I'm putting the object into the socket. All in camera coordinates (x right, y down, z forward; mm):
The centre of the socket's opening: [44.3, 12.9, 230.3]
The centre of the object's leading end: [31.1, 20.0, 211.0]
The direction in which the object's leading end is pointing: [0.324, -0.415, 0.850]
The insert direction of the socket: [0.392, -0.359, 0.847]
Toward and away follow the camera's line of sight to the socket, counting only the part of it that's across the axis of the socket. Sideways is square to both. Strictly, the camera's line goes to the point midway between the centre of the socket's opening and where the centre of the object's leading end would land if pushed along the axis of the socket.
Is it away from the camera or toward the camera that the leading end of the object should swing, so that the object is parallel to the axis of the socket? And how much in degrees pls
1° away
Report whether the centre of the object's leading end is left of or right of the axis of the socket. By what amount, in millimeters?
4.1 mm left
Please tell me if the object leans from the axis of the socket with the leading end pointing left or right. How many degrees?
5° left
